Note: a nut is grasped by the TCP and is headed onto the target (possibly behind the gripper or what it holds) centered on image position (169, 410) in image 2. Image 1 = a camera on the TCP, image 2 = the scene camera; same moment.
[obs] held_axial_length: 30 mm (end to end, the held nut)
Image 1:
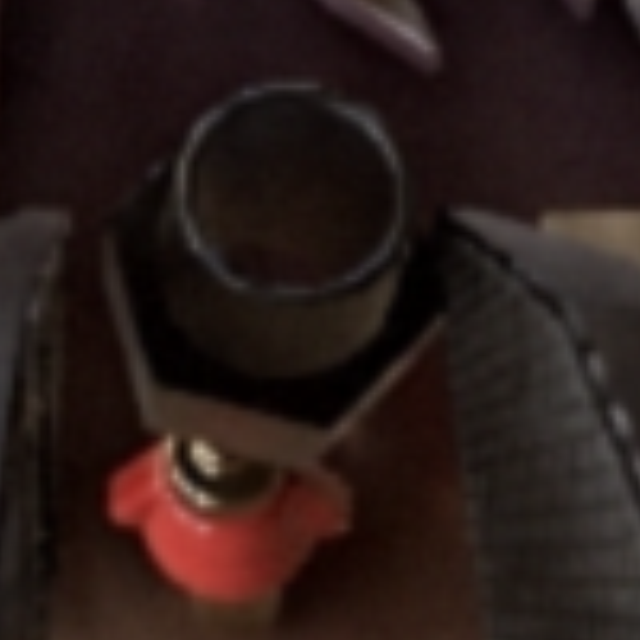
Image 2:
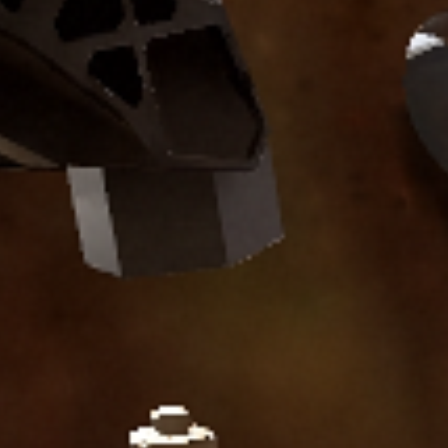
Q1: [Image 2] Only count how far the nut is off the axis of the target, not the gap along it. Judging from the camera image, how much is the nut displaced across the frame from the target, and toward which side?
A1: 3.2 mm toward the right

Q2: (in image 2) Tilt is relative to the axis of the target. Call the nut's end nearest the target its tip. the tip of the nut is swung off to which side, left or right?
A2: right

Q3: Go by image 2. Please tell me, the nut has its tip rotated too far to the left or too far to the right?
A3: Too far to the right.

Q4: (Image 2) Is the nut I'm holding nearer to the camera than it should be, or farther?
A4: It's nearer than it should be.

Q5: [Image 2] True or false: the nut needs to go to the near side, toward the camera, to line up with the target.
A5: False

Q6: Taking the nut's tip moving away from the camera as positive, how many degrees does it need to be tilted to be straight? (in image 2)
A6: -10°

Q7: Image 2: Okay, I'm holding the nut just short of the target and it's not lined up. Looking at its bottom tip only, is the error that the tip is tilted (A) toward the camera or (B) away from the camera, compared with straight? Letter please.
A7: B
